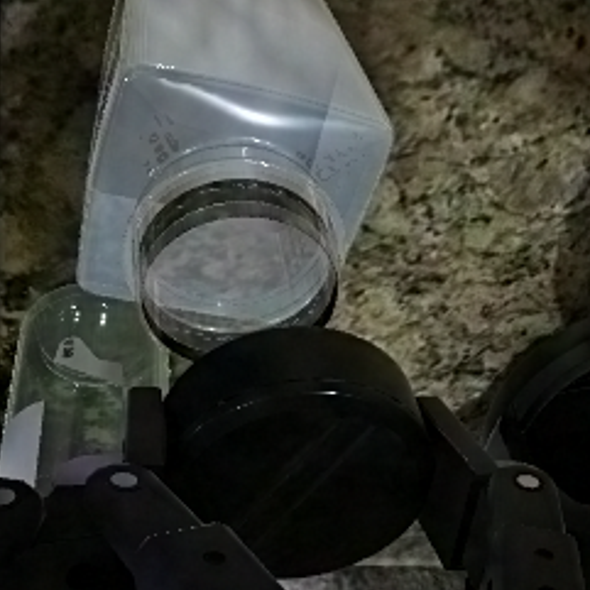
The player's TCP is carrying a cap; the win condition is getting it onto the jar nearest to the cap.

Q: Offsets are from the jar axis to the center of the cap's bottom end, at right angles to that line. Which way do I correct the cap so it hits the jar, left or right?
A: left

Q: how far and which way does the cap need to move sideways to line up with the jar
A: 6.2 mm left

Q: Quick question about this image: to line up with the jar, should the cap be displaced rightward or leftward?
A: It should be displaced leftward.

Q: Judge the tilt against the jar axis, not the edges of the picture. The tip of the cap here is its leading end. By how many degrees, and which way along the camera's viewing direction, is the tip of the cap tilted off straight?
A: 5.6° away from the camera

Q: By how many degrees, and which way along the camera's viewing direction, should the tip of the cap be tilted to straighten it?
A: 5.6° toward the camera

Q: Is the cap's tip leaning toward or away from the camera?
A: It's leaning away from the camera.

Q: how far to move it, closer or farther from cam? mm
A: closer, 8.4 mm
